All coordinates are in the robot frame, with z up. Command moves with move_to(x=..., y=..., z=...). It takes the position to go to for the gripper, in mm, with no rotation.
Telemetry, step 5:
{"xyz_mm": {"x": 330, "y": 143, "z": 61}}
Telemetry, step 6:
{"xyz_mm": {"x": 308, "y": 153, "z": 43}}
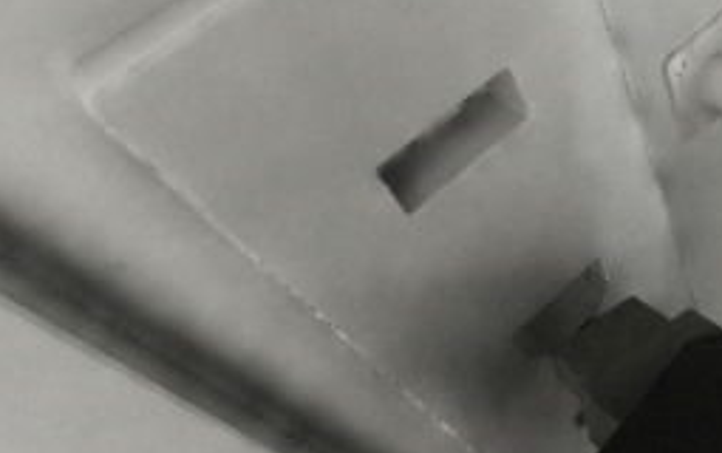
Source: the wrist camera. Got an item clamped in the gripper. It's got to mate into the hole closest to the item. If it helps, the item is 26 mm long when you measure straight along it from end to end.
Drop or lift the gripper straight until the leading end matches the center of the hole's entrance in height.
move_to(x=308, y=153, z=35)
